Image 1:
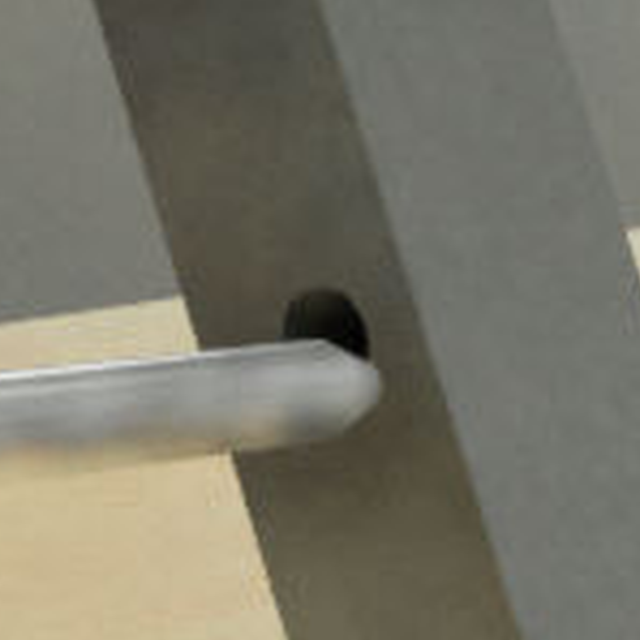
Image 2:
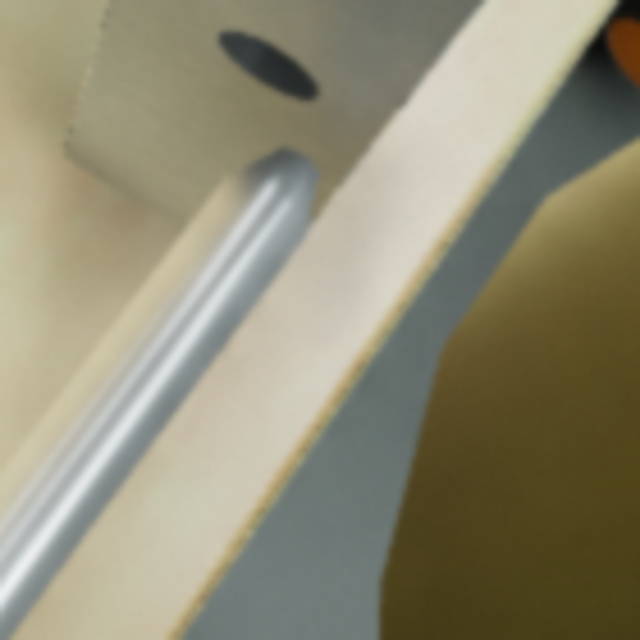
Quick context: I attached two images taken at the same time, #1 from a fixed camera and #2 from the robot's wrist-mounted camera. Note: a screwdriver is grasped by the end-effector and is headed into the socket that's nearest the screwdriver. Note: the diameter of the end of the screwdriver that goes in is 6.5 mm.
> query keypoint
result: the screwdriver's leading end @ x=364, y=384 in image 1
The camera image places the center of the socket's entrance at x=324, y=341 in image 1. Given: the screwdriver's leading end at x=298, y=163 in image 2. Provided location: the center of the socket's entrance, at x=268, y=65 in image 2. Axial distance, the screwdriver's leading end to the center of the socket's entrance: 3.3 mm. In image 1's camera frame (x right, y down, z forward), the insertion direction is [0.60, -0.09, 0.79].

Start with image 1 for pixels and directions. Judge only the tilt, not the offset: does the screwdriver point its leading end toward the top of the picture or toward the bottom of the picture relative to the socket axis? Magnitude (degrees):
down, 4.3 deg

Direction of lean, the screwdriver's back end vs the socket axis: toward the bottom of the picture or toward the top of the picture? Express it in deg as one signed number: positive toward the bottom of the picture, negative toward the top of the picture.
-4.3
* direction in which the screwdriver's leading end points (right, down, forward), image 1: [0.68, -0.03, 0.73]
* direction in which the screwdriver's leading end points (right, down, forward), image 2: [0.60, -0.73, 0.32]
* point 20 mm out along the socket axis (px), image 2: x=105, y=320
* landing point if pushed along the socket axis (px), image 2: x=324, y=122

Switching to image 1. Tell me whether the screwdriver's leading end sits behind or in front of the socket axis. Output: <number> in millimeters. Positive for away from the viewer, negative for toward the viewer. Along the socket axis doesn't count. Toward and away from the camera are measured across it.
-5.5

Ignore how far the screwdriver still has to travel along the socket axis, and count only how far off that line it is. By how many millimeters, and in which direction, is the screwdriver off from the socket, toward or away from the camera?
5.5 mm toward the camera

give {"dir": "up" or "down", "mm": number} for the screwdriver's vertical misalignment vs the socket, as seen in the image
{"dir": "down", "mm": 3.3}

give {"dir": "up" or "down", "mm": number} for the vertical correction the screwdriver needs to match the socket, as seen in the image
{"dir": "up", "mm": 3.3}
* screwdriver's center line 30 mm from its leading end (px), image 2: x=28, y=523
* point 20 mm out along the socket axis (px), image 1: x=109, y=384
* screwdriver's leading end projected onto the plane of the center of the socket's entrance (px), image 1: x=396, y=377

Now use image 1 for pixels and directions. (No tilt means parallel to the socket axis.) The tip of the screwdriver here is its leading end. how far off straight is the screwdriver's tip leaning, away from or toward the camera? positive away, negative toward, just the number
-5.0°

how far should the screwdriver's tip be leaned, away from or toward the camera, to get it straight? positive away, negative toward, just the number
+5.0°

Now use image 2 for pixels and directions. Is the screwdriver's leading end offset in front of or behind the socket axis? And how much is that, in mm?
behind, 3.9 mm

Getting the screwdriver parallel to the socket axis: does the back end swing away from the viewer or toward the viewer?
away

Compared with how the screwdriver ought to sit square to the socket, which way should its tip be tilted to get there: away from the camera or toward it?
Toward it
